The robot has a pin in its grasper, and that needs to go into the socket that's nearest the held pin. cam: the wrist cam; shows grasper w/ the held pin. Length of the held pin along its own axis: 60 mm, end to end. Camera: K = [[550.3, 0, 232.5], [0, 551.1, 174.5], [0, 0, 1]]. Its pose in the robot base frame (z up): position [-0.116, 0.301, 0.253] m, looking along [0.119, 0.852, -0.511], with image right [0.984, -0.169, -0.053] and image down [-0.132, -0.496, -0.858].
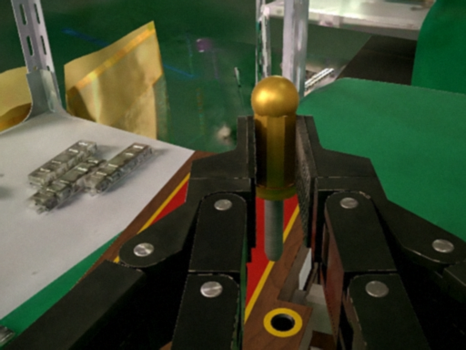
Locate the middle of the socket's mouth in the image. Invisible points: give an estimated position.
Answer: [282, 322]
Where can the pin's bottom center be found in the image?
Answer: [273, 258]
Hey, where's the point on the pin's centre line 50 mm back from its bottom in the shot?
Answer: [274, 110]
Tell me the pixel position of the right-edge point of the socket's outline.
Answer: [293, 322]
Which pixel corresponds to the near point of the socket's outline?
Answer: [283, 330]
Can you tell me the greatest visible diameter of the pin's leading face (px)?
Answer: 15 px
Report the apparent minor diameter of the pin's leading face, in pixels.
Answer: 8 px
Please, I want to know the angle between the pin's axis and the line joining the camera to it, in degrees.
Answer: 59°
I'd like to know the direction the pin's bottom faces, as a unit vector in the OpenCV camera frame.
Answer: [0.02, 0.92, 0.38]
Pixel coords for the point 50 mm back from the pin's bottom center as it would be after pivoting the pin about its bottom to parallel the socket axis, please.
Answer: [271, 119]
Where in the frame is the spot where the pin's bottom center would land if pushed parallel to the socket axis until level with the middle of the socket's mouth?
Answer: [274, 309]
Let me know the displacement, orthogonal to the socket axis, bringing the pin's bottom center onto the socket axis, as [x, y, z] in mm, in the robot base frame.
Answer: [1.3, -6.3, 0.0]
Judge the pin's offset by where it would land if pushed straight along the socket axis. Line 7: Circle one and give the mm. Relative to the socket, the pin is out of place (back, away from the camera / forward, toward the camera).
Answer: Back, away from the camera, 5.8 mm
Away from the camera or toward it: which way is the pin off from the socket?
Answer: away
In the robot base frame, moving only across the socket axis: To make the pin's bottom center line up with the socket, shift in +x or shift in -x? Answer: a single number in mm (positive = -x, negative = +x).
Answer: -1.3
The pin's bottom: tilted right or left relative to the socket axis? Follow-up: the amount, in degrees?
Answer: left, 1°
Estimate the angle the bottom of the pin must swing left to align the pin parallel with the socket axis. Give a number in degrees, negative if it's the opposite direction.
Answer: -1
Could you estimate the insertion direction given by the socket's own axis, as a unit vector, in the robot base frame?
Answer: [0.00, 0.00, -1.00]
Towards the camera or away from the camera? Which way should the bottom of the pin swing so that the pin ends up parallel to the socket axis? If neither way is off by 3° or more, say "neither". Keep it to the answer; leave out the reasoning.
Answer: away
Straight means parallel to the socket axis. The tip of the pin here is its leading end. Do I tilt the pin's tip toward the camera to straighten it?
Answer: No.
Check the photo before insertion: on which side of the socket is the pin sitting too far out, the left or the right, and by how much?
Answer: The left, 2.7 mm
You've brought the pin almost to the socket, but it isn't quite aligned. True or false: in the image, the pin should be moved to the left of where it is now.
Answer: False
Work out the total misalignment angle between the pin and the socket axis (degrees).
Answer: 9°
